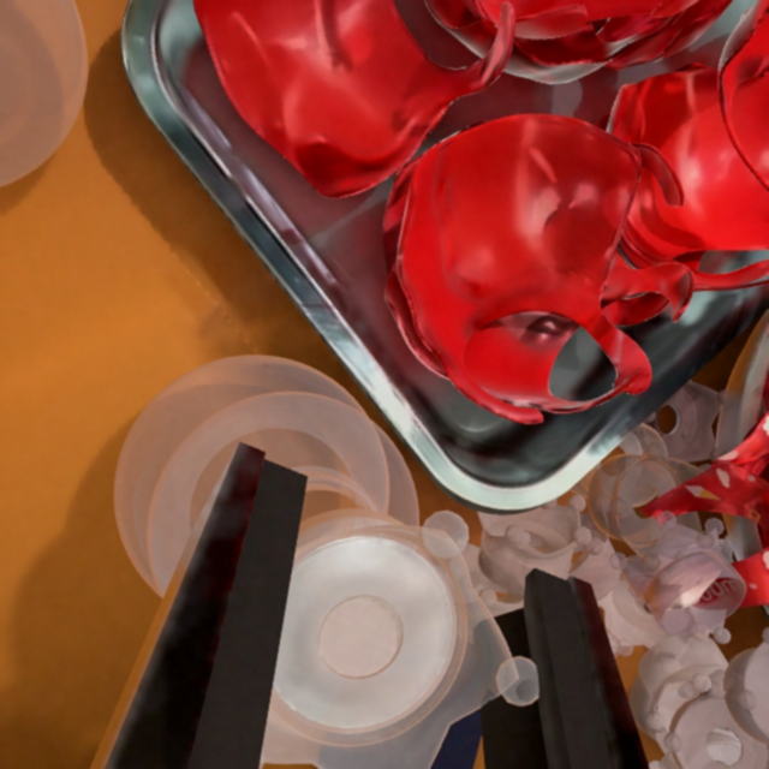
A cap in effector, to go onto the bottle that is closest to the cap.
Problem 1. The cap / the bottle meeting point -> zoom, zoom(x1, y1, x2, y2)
zoom(210, 360, 570, 720)
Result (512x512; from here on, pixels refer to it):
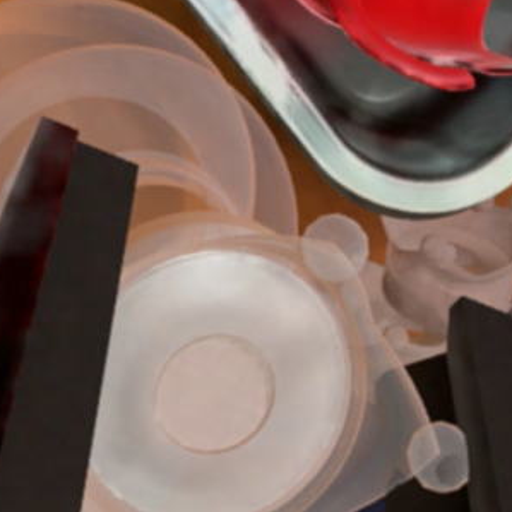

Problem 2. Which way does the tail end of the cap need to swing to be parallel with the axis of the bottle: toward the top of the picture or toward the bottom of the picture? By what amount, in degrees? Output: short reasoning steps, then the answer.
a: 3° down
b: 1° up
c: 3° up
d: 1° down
Leading end at (195, 350)
30 mm back along its center line: (241, 452)
If it were straight, that would be at (265, 437)
The difference has a component of 12.9 px toward the bottom of the picture
At about 9.23 px/mm, that's 12.9 / 9.23 = 1.4 mm
Its tail end leans asin(1.4 / 30) = 3° that way, so its leading end points toward the top of the picture
Answer: c

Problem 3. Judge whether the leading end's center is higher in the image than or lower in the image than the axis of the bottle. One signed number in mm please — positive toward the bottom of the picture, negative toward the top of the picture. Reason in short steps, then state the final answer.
Leading end at (195, 350), bottle at (149, 284)
Gap along the axis ≈ 28.6 mm
Pushed straight on, it lands at (151, 295)
Its miss has a component of 11.9 px toward the bottom of the picture
Scale that way ≈ 6.11 px/mm
Offset = 11.9 / 6.11 = 1.9 mm
Answer: +1.9

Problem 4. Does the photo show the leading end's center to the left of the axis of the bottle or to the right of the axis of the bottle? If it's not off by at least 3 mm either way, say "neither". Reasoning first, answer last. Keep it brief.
Leading end at (195, 350), bottle at (149, 284)
Gap along the axis ≈ 28.6 mm
Pushed straight on, it lands at (151, 295)
Its miss has a component of 1.6 px to the right
Scale that way ≈ 6.05 px/mm
Offset = 1.6 / 6.05 = 0.3 mm
Answer: neither

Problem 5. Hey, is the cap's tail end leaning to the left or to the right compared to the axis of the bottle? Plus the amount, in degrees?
5° left

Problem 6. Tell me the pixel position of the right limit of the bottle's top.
(257, 275)

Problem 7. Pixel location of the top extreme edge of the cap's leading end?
(196, 210)

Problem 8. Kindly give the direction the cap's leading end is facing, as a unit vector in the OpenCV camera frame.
[-0.22, -0.06, 0.97]

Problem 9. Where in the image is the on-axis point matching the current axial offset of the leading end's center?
(193, 336)

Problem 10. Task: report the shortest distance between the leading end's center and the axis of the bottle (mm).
2.0
